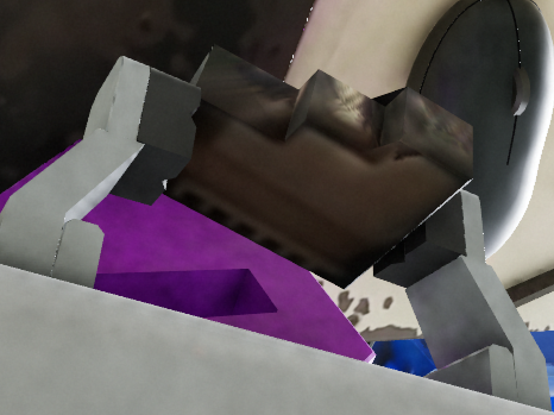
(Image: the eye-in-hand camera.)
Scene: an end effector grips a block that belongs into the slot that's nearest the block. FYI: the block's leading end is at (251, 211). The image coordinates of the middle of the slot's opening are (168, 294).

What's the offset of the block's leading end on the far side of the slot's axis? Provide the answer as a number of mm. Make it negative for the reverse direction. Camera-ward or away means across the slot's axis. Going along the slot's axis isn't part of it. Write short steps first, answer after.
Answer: Leading end at (251, 211), slot at (168, 294)
Gap along the axis ≈ 29.1 mm
Pushed straight in, it lands at (212, 322)
Its miss has a component of 13.2 px to the near side
Scale that way ≈ 2.66 px/mm
Offset = 13.2 / 2.66 = 5.0 mm
Answer: -5.0

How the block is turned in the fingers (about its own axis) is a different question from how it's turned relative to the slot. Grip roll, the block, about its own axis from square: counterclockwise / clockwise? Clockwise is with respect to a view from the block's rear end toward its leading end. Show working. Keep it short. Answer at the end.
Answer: Across its leading end, its midline runs from (147, 155) to (349, 264)
Square in the fingers, that would run from (141, 174) to (349, 244)
So it's rolled about 13° clockwise
Answer: clockwise

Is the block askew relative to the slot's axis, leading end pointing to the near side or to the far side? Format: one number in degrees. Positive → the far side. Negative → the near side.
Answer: 18

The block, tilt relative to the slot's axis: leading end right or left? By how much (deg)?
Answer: left, 14 degrees

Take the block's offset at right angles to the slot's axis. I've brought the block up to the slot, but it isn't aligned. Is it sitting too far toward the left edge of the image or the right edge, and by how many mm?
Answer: The right edge, 11.1 mm

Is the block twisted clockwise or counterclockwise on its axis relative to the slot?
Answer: clockwise

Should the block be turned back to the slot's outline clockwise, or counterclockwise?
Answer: counterclockwise
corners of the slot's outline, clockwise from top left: (47, 275), (248, 268), (279, 312), (68, 327)
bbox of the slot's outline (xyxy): [47, 268, 279, 327]
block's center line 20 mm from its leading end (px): (300, 153)
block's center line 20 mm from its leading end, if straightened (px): (282, 126)
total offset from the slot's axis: 12.2 mm
